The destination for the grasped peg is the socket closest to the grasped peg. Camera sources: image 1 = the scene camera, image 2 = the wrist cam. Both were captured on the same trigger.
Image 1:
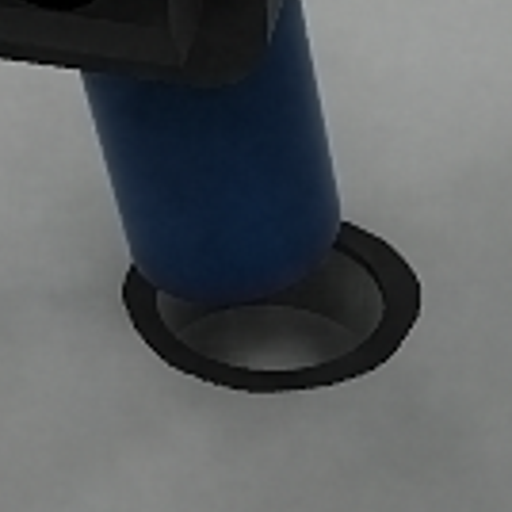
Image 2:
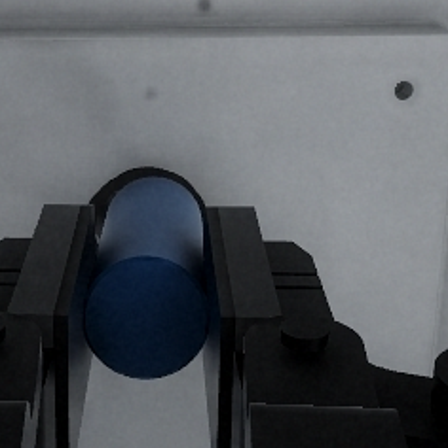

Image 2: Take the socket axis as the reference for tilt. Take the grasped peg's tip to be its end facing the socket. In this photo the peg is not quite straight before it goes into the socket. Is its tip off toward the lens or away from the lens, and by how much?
Away from the lens, 11°
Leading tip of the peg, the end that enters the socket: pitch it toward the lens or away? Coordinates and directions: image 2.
Toward the lens
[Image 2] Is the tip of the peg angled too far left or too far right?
Too far right
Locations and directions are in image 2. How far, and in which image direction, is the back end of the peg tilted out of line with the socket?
6° to the left
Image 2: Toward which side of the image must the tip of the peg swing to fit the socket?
Left
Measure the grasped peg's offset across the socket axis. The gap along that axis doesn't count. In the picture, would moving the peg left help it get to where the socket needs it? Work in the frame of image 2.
Yes
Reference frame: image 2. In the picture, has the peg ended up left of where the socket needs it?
No
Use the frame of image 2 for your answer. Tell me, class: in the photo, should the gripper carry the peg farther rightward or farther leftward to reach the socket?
It should carry it farther leftward.
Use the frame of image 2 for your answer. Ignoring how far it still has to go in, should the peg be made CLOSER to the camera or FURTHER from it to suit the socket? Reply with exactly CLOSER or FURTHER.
FURTHER
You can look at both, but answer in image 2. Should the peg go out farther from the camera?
Yes
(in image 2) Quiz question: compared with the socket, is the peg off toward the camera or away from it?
Toward it
